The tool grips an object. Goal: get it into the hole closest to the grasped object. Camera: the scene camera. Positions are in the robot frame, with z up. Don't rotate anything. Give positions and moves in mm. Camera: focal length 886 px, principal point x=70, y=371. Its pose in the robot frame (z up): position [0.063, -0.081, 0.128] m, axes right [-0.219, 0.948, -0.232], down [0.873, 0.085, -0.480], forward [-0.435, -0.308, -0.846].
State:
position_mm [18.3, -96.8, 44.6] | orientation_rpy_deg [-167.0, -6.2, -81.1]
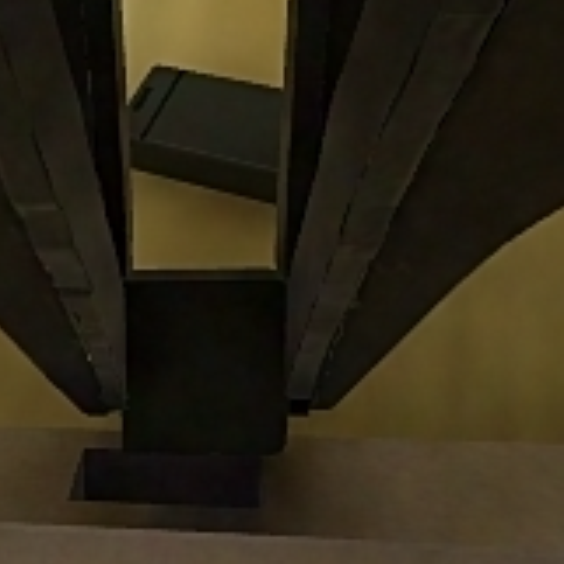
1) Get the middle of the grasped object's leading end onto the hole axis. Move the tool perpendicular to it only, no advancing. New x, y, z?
[23.6, -98.9, 49.2]
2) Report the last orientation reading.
[-167.0, -6.2, -81.1]
